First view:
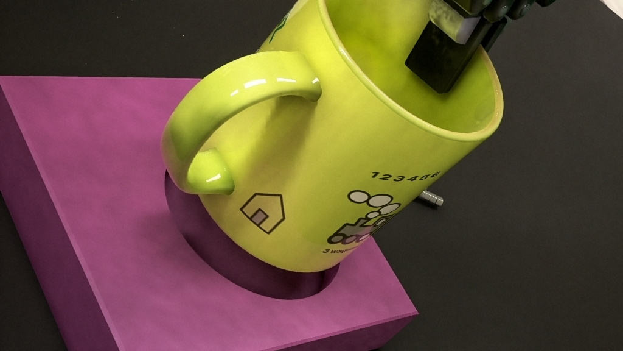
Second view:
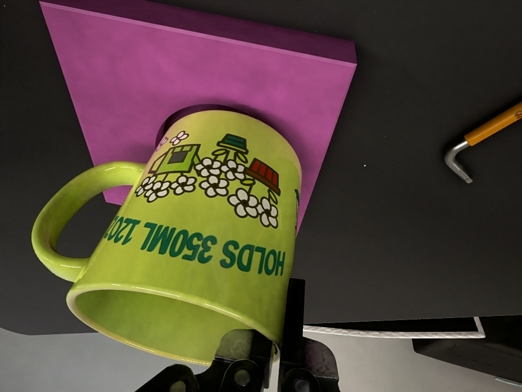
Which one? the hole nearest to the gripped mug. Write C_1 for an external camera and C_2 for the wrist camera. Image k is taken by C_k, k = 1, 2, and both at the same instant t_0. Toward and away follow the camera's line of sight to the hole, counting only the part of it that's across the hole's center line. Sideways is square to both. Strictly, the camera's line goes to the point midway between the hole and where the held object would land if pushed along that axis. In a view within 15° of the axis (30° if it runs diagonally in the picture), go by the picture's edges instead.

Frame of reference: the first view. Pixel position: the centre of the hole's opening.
(256, 213)
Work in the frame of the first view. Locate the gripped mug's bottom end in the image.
(273, 188)
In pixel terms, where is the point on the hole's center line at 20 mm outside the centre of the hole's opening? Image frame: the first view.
(280, 184)
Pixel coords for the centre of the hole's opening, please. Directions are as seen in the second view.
(221, 166)
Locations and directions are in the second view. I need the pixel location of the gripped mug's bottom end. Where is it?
(231, 169)
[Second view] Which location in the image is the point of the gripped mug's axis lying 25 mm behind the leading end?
(220, 201)
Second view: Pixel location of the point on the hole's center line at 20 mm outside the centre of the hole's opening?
(212, 187)
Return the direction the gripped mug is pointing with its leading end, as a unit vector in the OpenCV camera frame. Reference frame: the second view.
[0.17, -0.74, 0.65]
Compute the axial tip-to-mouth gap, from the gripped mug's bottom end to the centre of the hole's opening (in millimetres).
8.3
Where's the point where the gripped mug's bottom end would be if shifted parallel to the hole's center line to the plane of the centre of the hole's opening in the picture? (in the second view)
(234, 161)
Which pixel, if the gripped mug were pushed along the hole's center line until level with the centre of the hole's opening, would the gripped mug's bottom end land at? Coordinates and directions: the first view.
(263, 199)
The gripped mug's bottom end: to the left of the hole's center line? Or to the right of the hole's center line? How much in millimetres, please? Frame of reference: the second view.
6.3 mm right
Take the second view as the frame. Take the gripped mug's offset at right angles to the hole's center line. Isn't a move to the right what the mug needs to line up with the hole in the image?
No
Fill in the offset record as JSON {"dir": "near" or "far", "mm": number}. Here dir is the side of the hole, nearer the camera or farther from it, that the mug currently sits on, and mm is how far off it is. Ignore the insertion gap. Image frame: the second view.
{"dir": "near", "mm": 7.8}
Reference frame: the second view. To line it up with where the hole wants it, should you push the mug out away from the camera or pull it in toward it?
Push out
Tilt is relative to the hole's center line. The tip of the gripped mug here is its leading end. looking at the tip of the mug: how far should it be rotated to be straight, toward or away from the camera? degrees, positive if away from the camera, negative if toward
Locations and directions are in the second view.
+4°
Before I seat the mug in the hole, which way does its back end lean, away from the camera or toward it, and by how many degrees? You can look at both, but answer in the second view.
Away from the camera, by 4 degrees.
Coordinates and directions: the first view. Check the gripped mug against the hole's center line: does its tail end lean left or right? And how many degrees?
3° right
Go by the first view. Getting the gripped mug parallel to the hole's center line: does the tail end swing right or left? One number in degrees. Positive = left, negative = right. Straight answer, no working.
3
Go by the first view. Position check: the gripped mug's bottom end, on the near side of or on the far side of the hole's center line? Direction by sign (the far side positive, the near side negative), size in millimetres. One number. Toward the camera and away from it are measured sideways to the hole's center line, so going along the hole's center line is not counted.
10.0
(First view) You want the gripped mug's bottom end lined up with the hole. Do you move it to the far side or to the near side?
near side
